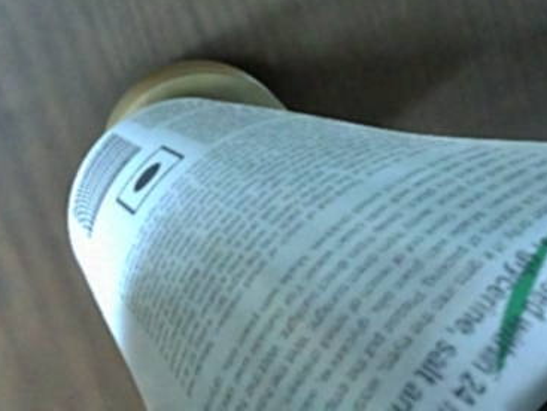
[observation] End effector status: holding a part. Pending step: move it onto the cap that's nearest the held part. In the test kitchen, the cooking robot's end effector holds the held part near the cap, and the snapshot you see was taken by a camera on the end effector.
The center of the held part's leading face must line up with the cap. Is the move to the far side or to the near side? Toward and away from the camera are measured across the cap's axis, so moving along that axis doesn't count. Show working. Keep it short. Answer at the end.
Leading end at [183, 204], cap at [206, 169]
Gap along the axis ≈ 10.9 mm
Pushed straight on, it lands at [179, 190]
Its miss has a component of 10.9 px to the far side
Scale that way ≈ 3.98 px/mm
Offset = 10.9 / 3.98 = 2.7 mm
Final answer: Near side
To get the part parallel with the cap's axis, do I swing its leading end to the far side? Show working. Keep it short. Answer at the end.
Leading end at [183, 204]
50 mm back along its center line: [257, 247]
If it were straight, that would be at [208, 291]
The difference has a component of 20.1 px to the near side
At about 5.23 px/mm, that's 20.1 / 5.23 = 3.8 mm
Its tail end leans asin(3.8 / 50) = 4° that way, so its leading end points to the far side
Final answer: No
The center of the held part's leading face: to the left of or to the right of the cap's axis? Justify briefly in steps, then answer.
Leading end at [183, 204], cap at [206, 169]
Gap along the axis ≈ 10.9 mm
Pushed straight on, it lands at [179, 190]
Its miss has a component of 32.3 px left
Scale that way ≈ 4.39 px/mm
Offset = 32.3 / 4.39 = 7.4 mm
Final answer: Left
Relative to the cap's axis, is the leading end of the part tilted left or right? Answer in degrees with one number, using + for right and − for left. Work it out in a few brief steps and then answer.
Leading end at [183, 204]
50 mm back along its center line: [257, 247]
If it were straight, that would be at [208, 291]
The difference has a component of 61.1 px right
At about 5.92 px/mm, that's 61.1 / 5.92 = 10.3 mm
Its tail end leans asin(10.3 / 50) = 12° that way, so its leading end points left
Final answer: -12
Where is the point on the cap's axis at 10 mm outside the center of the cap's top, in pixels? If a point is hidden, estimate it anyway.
[211, 181]
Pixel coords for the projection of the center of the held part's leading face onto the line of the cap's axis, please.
[212, 182]
